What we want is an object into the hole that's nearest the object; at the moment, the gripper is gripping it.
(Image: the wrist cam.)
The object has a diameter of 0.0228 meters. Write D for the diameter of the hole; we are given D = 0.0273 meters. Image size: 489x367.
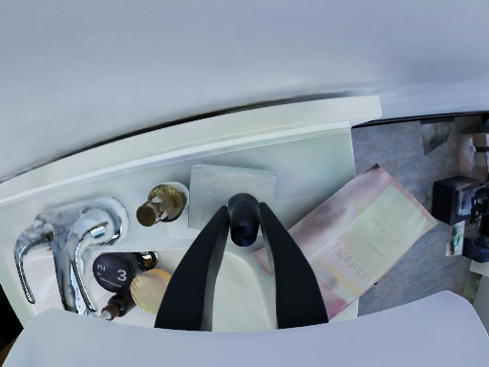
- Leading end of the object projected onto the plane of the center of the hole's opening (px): (245, 212)
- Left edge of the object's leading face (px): (230, 213)
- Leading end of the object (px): (245, 214)
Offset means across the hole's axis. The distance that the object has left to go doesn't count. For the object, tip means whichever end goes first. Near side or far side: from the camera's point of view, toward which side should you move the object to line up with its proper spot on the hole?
Near side
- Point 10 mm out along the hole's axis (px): (242, 213)
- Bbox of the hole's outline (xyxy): [225, 192, 260, 226]
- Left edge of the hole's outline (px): (225, 208)
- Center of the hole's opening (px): (242, 209)
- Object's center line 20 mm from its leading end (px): (244, 225)
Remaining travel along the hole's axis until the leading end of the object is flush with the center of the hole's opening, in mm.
Hard to tell at this size: roughly 2 to 22 mm. A closer look would help.
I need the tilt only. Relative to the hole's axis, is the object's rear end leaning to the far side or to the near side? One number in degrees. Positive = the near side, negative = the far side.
-7
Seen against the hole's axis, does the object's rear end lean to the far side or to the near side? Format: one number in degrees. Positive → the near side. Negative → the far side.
-7
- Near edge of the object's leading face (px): (246, 200)
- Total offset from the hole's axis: 2.9 mm
